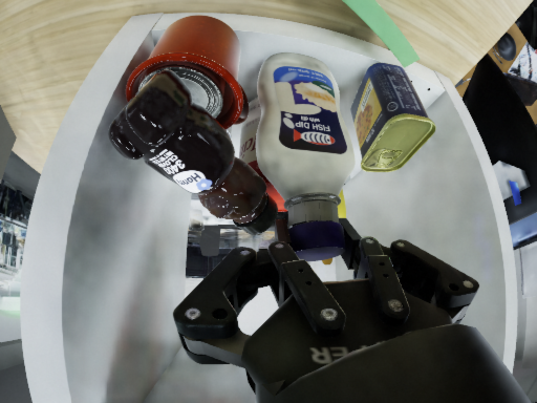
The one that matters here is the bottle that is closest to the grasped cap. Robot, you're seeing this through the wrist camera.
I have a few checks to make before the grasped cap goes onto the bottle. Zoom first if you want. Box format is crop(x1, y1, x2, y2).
crop(250, 200, 360, 310)
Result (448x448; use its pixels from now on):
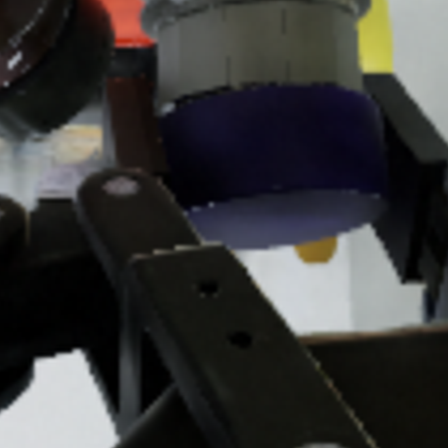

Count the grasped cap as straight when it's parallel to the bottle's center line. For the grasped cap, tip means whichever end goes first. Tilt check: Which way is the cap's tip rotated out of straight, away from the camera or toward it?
The tip is rotated 7° away from the camera.

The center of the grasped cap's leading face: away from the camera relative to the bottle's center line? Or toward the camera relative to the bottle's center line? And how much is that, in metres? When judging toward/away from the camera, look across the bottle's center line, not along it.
Hard to tell from this view: somewhere between 0.0070 m toward and 0.0070 m away. I'd look again from closer, or from another side.

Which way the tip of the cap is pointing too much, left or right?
It points too much to the left.

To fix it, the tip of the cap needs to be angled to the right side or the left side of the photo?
It needs to be angled to the right side.
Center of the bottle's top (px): (262, 109)
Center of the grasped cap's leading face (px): (261, 127)
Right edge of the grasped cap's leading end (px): (380, 114)
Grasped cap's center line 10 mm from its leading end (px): (266, 184)
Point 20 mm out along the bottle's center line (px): (268, 227)
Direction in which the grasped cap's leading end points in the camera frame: [-0.02, -0.89, 0.46]
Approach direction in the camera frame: [-0.01, -0.94, 0.34]
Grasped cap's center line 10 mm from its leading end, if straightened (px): (264, 186)
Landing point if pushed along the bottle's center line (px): (260, 109)
